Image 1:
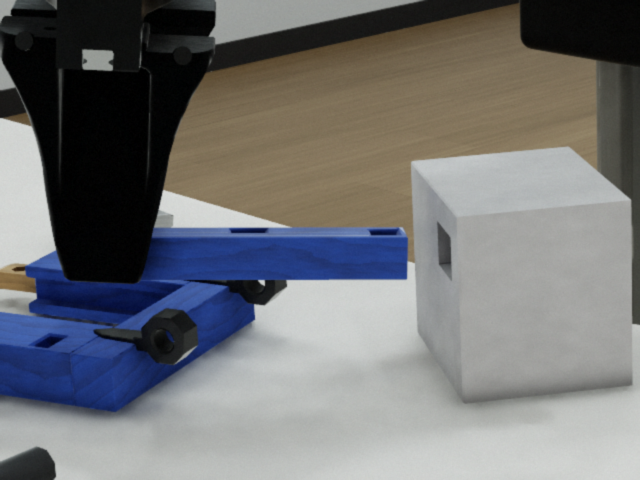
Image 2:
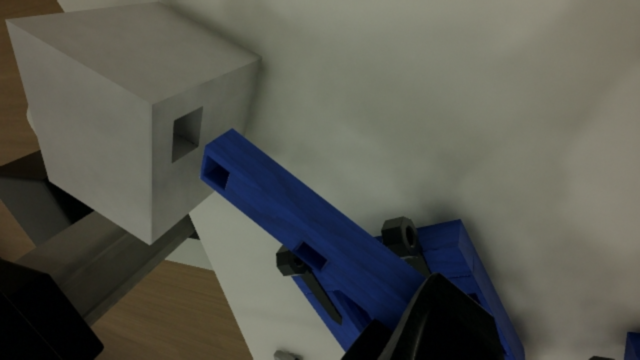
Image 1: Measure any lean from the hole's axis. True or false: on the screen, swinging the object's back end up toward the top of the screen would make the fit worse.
True

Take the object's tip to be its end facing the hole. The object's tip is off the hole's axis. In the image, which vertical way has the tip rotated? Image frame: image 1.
Down

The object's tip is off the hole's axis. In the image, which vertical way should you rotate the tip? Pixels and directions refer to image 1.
Up

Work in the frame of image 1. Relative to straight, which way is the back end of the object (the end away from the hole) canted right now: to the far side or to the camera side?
Far side
